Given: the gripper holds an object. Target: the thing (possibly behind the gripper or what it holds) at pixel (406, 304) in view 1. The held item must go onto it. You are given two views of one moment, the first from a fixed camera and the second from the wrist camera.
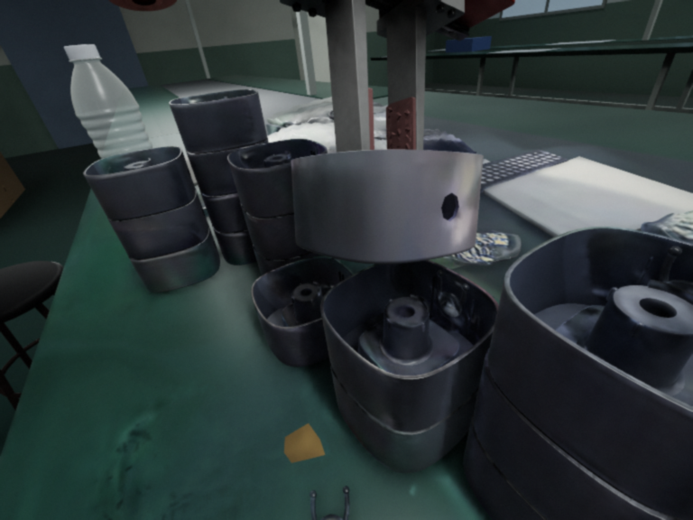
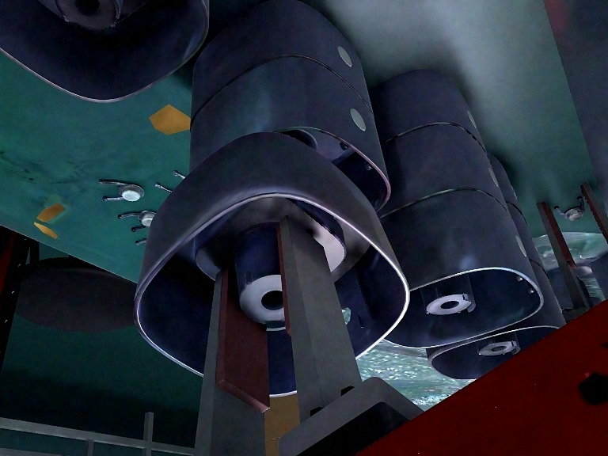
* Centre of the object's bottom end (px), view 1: [382, 244]
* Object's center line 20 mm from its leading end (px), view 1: [382, 205]
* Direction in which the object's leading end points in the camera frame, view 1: [0.01, 0.97, 0.23]
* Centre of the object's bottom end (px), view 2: [266, 235]
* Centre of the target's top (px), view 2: [291, 199]
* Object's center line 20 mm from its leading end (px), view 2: [270, 267]
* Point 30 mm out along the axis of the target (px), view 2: [296, 256]
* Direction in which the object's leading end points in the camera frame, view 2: [-0.13, -0.58, 0.81]
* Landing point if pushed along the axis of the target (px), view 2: [263, 180]
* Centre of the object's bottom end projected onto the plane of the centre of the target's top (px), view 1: [383, 286]
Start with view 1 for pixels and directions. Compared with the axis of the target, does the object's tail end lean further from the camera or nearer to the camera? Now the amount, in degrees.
20.8 degrees further
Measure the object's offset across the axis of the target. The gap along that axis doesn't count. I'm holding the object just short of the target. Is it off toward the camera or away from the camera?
It's off away from the camera.
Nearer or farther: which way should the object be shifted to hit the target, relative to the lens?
Nearer
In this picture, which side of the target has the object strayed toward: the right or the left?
It has strayed toward the left.
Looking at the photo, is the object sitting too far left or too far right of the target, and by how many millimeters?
Too far left, 12.6 mm
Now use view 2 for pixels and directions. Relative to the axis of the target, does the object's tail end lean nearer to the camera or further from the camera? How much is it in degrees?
20.6 degrees nearer
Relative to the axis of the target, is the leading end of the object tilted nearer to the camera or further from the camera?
Further
